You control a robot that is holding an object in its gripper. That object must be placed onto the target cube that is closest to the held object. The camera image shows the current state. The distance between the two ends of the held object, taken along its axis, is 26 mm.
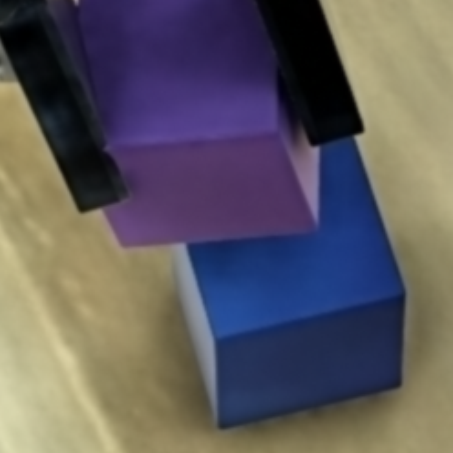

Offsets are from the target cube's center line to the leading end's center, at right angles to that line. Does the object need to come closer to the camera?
Yes.
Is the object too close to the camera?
No.
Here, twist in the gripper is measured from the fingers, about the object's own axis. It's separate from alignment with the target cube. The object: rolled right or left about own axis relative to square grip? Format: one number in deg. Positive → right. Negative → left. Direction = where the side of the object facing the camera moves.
-13
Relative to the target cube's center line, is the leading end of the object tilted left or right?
right
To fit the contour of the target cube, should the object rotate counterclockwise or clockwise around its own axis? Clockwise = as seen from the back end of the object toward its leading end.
counterclockwise
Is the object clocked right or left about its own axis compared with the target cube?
left
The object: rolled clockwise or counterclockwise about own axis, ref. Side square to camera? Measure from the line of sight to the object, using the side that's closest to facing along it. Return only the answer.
clockwise
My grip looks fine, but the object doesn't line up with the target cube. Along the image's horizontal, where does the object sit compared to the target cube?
To the left of it.
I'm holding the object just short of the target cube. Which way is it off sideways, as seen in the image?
Left.
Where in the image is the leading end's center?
[221, 153]
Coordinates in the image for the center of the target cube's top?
[285, 233]
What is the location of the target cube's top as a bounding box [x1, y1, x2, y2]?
[164, 130, 409, 341]
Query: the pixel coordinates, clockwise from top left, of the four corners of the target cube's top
[164, 174], [354, 130], [409, 295], [213, 341]
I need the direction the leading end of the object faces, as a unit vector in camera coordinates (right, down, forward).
[0.24, 0.50, 0.84]
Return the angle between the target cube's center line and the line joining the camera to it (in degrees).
31
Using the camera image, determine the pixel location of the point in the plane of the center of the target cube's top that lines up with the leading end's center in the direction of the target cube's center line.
[223, 210]
